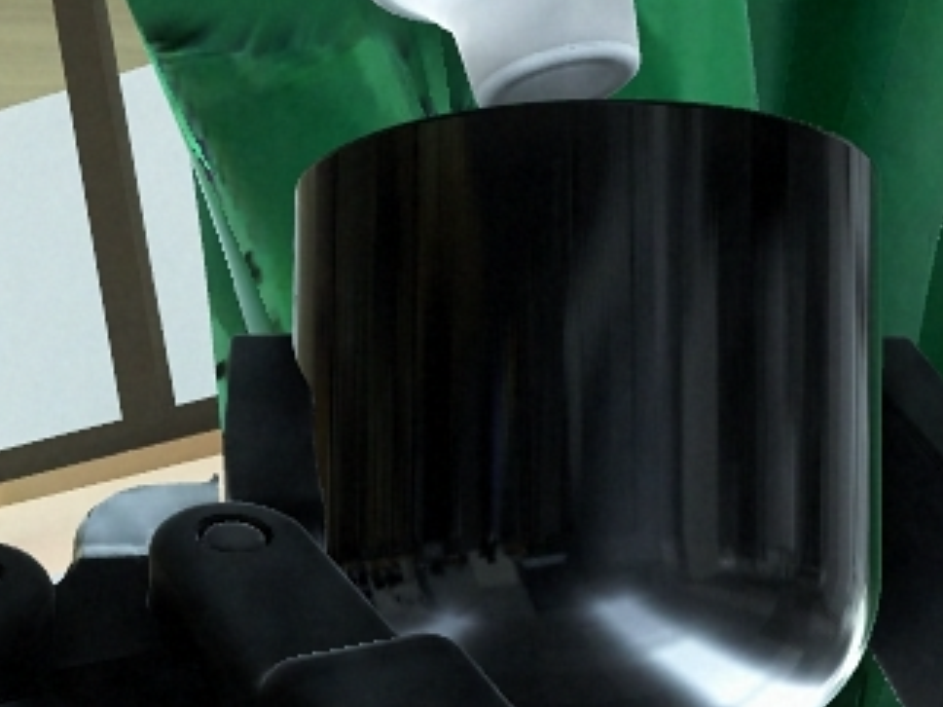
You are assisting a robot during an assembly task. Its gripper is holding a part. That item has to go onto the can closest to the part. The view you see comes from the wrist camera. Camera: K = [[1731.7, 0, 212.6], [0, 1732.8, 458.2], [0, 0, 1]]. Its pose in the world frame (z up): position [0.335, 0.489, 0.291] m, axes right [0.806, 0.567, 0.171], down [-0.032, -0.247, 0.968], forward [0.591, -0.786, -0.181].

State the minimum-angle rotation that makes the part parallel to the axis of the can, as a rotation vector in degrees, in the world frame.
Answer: [-9, 9, 0]

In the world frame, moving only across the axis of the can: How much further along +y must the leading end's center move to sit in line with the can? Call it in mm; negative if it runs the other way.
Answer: 1.3

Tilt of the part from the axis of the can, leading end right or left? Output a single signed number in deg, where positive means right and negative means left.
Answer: 12

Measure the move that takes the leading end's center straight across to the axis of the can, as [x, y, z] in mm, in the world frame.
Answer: [-0.9, 1.3, 0.0]

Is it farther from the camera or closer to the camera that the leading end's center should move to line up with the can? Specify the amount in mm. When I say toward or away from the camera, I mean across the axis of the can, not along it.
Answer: closer, 1.6 mm

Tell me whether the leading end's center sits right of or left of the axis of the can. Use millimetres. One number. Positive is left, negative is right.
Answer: 0.4
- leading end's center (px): (578, 198)
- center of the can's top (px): (559, 89)
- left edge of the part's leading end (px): (301, 210)
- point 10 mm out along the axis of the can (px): (581, 189)
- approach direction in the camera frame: [-0.17, -0.97, 0.18]
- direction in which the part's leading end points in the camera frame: [0.04, -0.99, 0.15]
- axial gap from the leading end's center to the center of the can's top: 10.3 mm
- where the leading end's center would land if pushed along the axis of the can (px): (555, 96)
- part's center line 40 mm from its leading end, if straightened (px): (671, 617)
